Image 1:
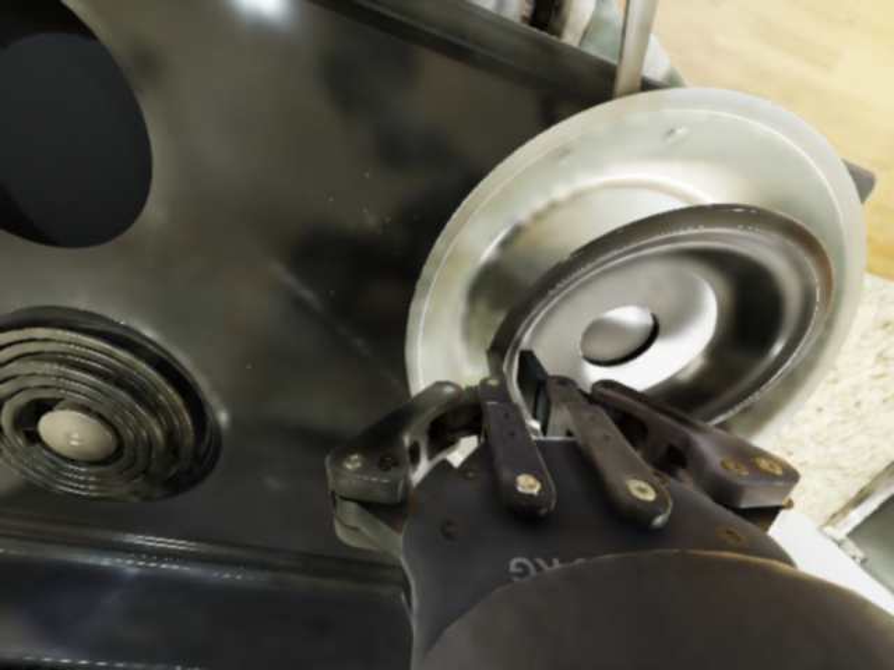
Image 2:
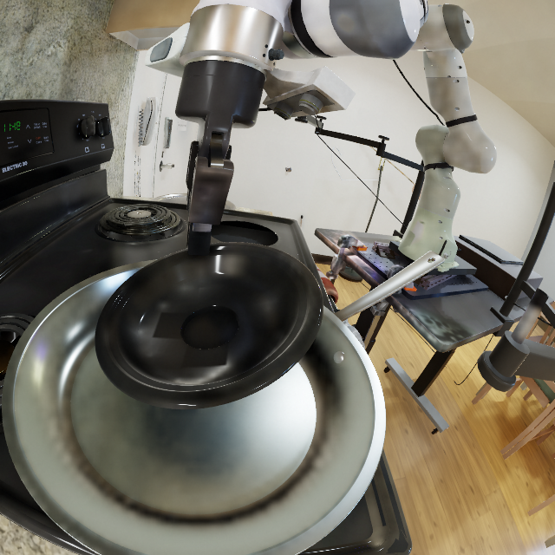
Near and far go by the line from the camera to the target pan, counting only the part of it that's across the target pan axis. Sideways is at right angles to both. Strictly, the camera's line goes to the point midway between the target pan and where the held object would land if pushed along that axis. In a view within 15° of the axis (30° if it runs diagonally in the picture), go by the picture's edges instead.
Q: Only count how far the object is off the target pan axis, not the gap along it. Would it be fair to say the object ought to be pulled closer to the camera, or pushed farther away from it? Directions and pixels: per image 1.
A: pushed
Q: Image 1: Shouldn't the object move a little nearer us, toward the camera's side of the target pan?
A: No
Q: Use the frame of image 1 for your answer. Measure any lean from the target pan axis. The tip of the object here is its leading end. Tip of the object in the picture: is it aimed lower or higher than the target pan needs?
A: higher
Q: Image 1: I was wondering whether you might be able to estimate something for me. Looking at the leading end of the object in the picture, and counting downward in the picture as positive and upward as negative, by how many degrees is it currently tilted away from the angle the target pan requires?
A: -12°
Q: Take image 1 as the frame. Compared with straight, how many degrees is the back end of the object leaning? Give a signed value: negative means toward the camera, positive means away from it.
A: +8°
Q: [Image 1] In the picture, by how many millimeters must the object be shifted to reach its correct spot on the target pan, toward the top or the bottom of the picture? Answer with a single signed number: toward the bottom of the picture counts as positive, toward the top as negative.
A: +3.5 mm
